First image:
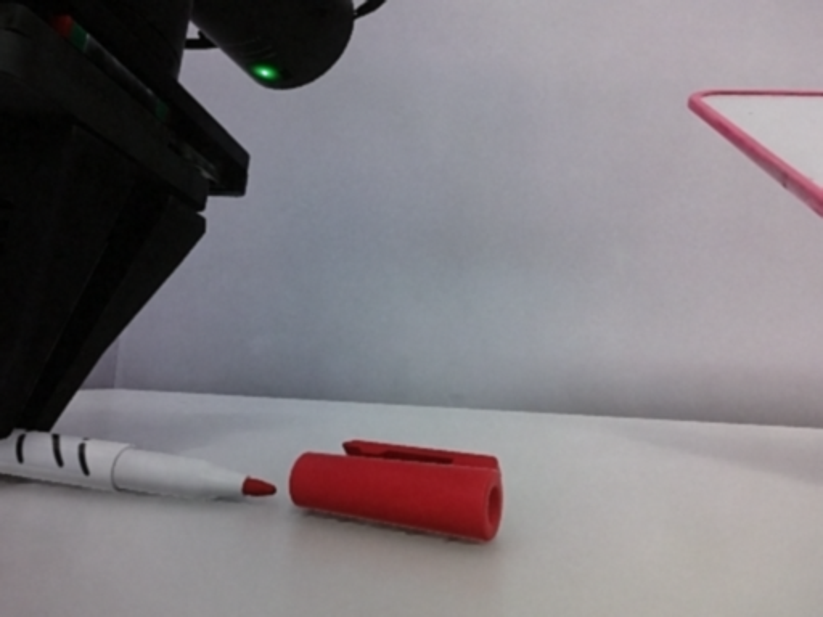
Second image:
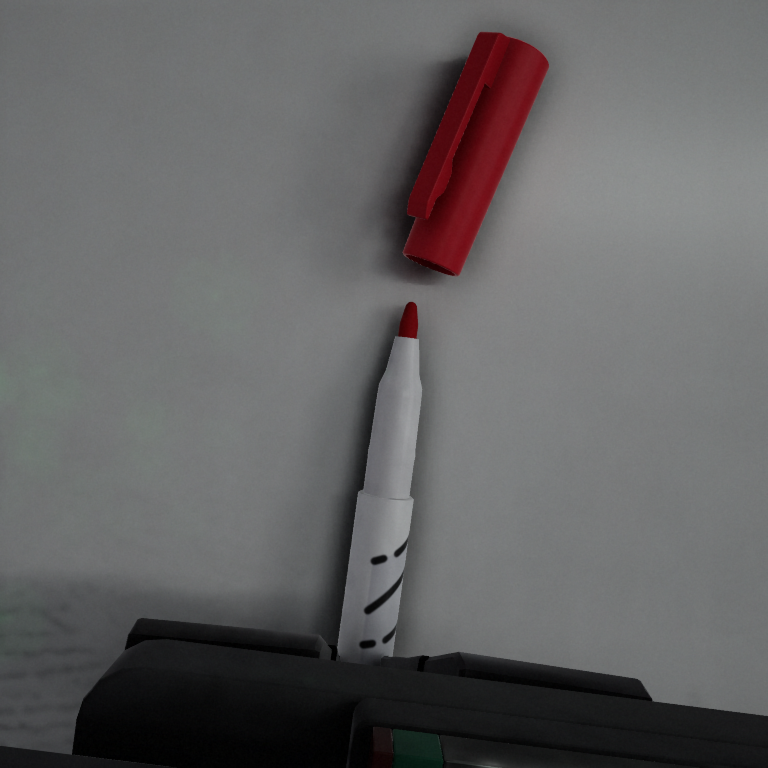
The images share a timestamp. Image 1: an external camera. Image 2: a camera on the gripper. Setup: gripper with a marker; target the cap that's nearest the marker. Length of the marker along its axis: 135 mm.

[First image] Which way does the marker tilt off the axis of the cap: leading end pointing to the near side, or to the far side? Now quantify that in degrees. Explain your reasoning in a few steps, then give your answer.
Leading end at (276, 490)
50 mm back along its center line: (67, 459)
If it were straight, that would be at (108, 466)
The difference has a component of 46.9 px to the near side
At about 3.71 px/mm, that's 46.9 / 3.71 = 12.6 mm
Its rear end leans asin(12.6 / 50) = 15° that way, so its leading end points to the far side
Final answer: 15° to the far side
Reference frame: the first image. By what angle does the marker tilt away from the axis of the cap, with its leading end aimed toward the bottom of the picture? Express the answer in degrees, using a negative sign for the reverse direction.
0
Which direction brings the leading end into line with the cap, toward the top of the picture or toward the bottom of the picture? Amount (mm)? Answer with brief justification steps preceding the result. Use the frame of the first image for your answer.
Leading end at (276, 490), cap at (304, 479)
Gap along the axis ≈ 6.9 mm
Pushed straight in, it lands at (304, 494)
Its miss has a component of 15.6 px toward the bottom of the picture
Scale that way ≈ 5.18 px/mm
Offset = 15.6 / 5.18 = 3.0 mm
Final answer: 3.0 mm up
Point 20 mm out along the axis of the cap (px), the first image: (227, 468)
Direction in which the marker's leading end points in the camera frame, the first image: [0.98, 0.08, -0.19]
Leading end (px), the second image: (412, 301)
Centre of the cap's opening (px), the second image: (430, 265)
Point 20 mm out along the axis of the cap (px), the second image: (387, 370)
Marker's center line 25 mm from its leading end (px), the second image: (393, 438)
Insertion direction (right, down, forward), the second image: [0.38, -0.93, -0.04]
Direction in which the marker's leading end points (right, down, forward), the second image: [0.13, -0.99, 0.00]
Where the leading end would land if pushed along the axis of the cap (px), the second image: (426, 265)
